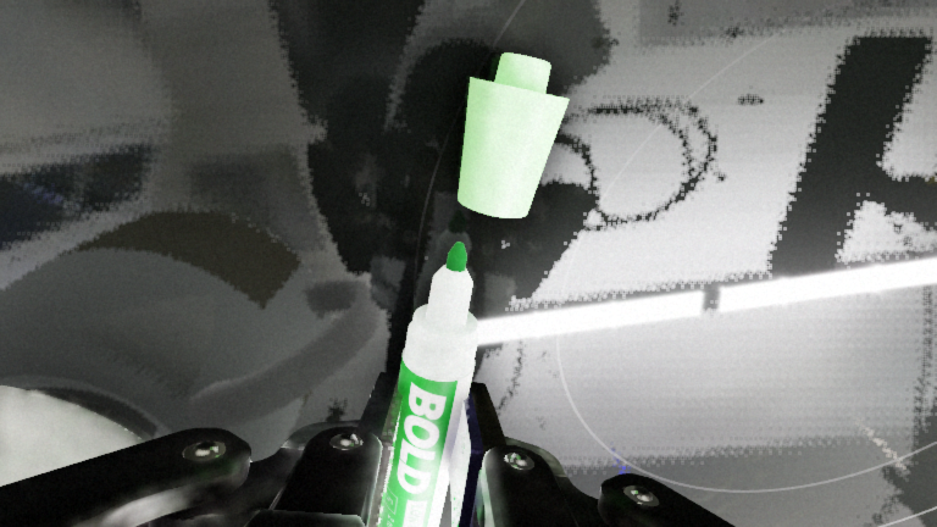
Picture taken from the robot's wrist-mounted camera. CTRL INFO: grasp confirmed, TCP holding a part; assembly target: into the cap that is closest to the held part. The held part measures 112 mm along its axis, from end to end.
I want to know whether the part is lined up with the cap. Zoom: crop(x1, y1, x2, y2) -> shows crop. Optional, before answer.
crop(370, 140, 590, 360)
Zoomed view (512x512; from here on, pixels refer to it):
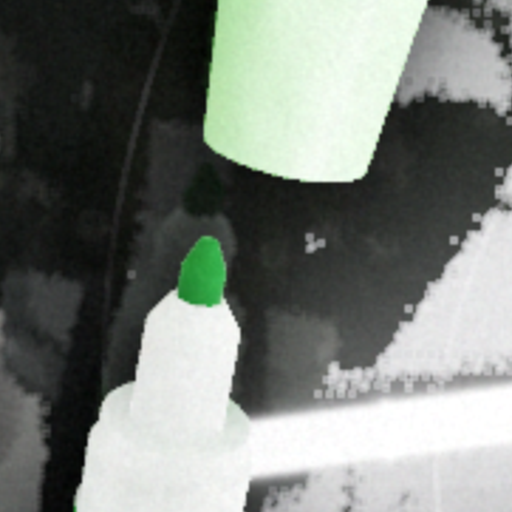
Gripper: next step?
Swing the part's rear end 4° away from the camera, pivoting on its leading end. Move the part 5.1 mm right and 2.1 mm away from the camera. Then guide it straight in.
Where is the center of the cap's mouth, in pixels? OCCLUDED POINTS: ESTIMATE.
(285, 151)
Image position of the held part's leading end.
(209, 238)
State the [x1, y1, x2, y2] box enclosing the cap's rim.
[211, 126, 358, 179]
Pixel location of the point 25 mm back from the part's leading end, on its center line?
(168, 465)
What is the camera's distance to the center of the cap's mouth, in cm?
8.4 cm
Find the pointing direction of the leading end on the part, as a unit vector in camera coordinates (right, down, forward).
[0.18, -0.91, -0.36]
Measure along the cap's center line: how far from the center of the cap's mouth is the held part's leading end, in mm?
9.1 mm
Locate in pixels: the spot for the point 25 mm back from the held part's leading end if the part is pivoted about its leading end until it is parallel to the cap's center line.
(165, 455)
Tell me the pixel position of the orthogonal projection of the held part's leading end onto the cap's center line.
(264, 242)
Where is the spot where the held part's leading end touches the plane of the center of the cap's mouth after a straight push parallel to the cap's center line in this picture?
(228, 145)
